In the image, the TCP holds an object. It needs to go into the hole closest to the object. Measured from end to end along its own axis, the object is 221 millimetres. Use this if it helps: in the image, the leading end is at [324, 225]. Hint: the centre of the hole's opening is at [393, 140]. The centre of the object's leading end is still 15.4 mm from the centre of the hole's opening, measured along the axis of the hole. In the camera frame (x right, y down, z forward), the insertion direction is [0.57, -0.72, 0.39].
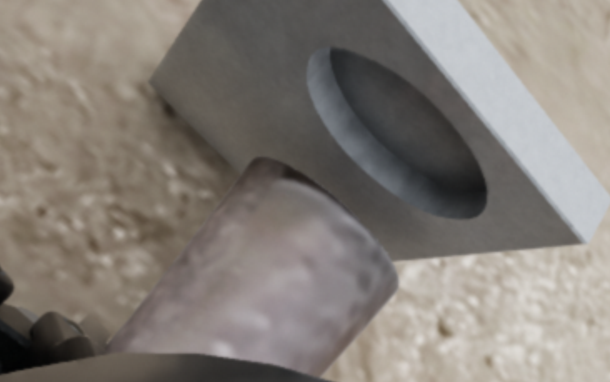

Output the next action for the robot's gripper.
Move the object 34 mm nearer to the camera. Then guide it straight in.

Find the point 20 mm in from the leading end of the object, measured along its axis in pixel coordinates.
[282, 277]

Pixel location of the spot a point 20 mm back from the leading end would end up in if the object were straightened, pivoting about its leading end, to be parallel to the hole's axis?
[283, 277]

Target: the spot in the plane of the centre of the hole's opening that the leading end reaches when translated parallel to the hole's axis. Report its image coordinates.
[354, 188]

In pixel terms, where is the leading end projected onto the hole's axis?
[359, 183]
